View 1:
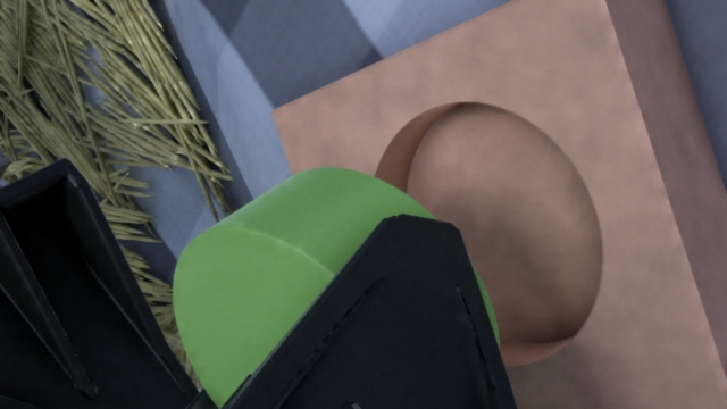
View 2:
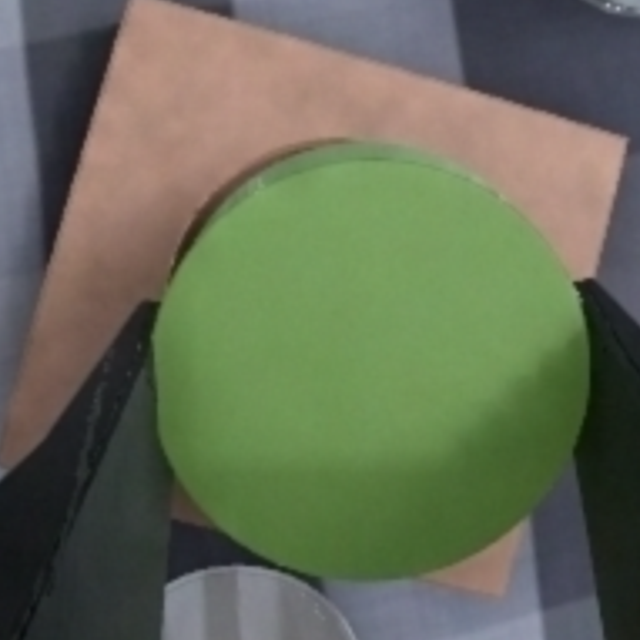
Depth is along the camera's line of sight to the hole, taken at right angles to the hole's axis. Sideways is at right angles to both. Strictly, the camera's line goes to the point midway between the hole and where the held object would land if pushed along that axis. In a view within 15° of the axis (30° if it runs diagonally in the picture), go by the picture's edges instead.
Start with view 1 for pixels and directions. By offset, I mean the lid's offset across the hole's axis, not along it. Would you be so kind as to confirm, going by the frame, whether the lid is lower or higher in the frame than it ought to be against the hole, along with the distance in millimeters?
Lower, 2.2 mm

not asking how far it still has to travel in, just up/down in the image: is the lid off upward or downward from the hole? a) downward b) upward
a

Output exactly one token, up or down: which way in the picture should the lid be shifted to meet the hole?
up

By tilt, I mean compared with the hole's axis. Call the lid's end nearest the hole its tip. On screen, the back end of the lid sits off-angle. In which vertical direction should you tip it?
Up

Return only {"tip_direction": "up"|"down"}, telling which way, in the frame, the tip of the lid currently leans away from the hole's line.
{"tip_direction": "up"}

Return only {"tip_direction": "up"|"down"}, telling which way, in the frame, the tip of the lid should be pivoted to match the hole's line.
{"tip_direction": "down"}
